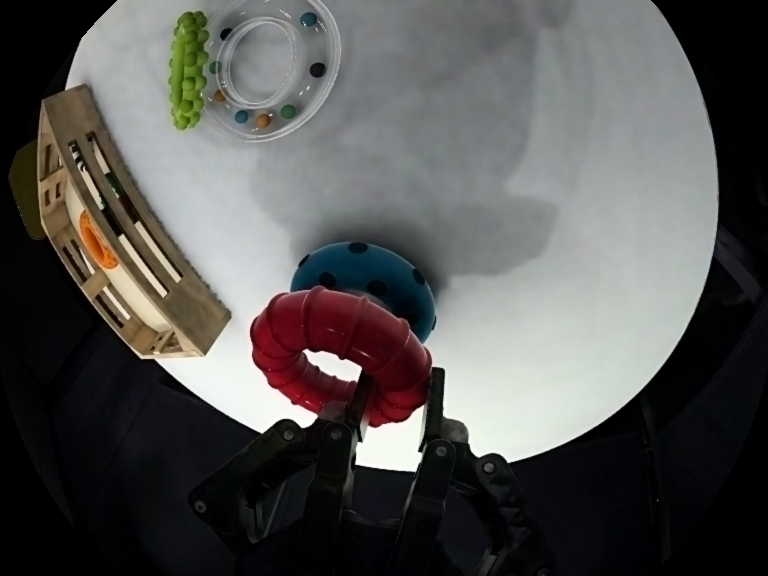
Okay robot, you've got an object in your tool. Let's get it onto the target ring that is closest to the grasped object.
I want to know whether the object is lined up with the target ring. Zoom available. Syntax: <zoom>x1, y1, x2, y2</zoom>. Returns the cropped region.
<zoom>270, 200, 530, 460</zoom>
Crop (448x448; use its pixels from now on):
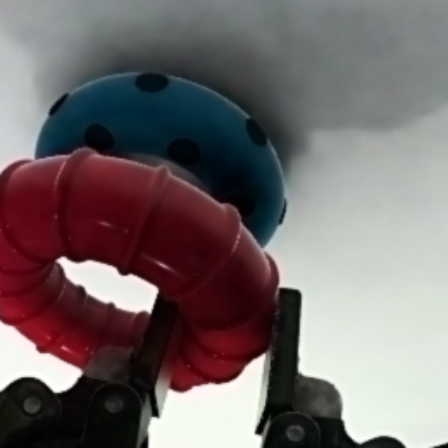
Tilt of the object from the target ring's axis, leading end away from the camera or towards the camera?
Away
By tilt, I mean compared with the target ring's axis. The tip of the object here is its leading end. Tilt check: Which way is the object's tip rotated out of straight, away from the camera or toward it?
The tip is rotated 3° away from the camera.
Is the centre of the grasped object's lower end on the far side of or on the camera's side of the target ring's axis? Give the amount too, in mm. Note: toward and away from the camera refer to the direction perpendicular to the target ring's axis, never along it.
Camera's side, 8 mm
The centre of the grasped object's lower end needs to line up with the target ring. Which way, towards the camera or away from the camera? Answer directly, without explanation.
Away
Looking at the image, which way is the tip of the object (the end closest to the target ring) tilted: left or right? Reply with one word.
right
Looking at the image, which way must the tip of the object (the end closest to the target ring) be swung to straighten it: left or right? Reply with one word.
left
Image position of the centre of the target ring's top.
[144, 218]
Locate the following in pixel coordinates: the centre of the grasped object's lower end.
[130, 255]
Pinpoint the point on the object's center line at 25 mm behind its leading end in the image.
[104, 320]
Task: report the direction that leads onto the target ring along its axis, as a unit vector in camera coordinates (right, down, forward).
[0.19, -0.64, 0.74]
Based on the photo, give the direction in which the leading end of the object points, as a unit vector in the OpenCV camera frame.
[0.20, -0.59, 0.78]
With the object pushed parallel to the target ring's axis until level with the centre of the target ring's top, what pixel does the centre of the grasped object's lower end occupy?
[148, 205]
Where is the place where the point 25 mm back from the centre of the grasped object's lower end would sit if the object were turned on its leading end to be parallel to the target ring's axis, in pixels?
[106, 323]
